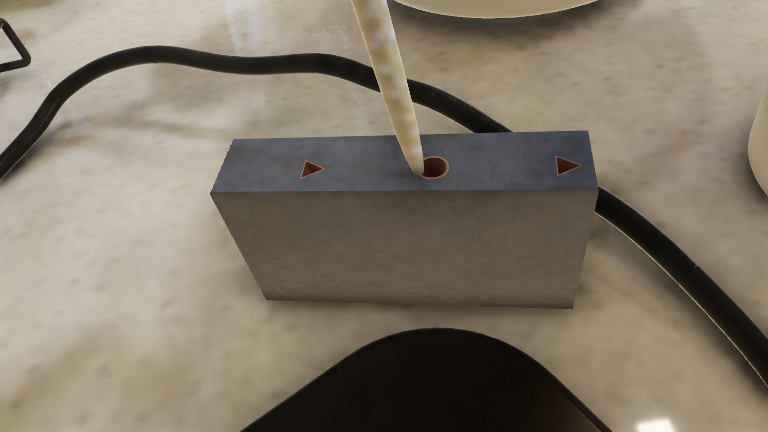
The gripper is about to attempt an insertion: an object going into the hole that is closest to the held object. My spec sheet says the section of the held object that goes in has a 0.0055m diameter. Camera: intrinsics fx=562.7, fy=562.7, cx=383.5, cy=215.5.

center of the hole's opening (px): (432, 167)
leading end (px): (419, 172)
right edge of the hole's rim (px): (447, 165)
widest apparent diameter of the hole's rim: 28 px
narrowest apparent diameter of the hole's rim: 20 px
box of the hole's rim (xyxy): [418, 157, 446, 177]
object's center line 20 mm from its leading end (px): (401, 113)
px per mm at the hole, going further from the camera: 2.9
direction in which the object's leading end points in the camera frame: [0.23, 0.54, 0.81]

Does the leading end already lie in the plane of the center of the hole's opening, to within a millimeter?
yes
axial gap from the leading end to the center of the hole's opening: 0.9 mm
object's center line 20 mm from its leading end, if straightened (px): (410, 104)
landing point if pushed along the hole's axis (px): (419, 175)

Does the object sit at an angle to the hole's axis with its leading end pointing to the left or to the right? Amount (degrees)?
6.0 degrees right

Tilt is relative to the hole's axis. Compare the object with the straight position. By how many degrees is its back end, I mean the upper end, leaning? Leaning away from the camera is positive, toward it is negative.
-6.9°

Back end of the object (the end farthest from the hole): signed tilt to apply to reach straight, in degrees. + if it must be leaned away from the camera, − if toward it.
6.9°

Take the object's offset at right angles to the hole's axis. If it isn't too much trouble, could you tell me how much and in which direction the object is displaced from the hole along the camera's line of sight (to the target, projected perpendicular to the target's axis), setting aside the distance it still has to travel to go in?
2.1 mm toward the camera

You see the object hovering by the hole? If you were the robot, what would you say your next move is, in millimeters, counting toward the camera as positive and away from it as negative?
-2.1 mm

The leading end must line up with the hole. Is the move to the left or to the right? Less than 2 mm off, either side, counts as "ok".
right

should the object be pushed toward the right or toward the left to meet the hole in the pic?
toward the right
